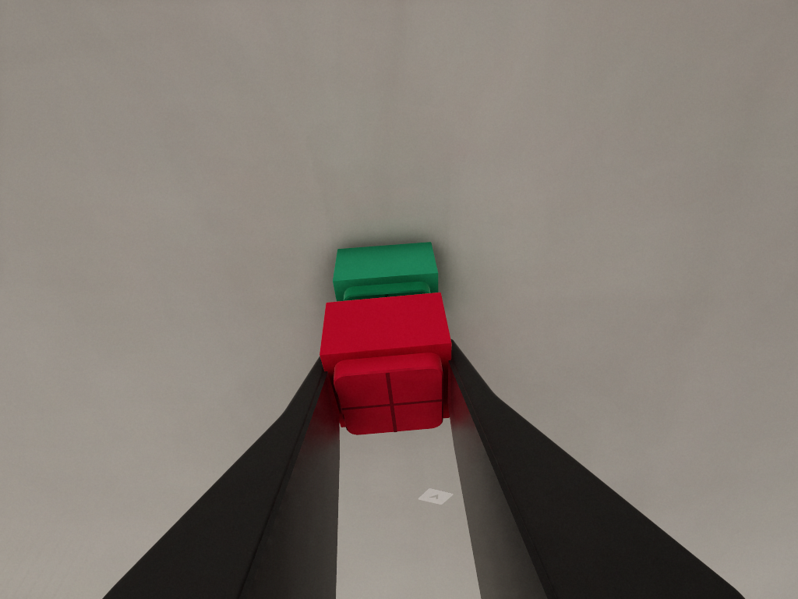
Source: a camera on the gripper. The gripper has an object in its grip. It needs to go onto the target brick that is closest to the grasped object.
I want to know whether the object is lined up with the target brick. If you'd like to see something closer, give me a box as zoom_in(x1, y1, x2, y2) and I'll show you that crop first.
zoom_in(270, 250, 460, 440)
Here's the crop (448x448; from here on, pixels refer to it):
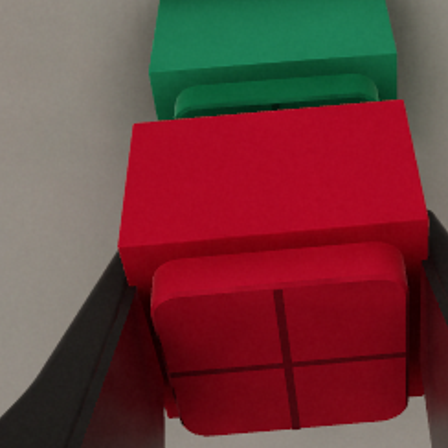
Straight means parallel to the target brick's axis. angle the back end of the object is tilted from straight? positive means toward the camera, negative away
-3.7°
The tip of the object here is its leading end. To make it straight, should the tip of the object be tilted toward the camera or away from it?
The tip should be tilted 3.7° away from the camera.
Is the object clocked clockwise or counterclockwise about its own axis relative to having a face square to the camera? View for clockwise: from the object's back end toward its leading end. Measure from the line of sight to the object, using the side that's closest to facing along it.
counterclockwise
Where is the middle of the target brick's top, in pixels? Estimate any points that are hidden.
[283, 182]
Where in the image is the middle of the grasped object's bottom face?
[279, 205]
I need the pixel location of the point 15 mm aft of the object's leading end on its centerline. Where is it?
[284, 299]
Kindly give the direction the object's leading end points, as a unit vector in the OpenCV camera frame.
[-0.06, -0.65, 0.76]
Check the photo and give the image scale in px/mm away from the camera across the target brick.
5.7
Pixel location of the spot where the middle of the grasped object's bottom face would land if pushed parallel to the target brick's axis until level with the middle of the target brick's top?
[278, 176]
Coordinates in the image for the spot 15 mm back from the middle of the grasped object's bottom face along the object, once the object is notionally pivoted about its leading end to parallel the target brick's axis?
[282, 293]
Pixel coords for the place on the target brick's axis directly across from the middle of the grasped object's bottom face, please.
[284, 210]
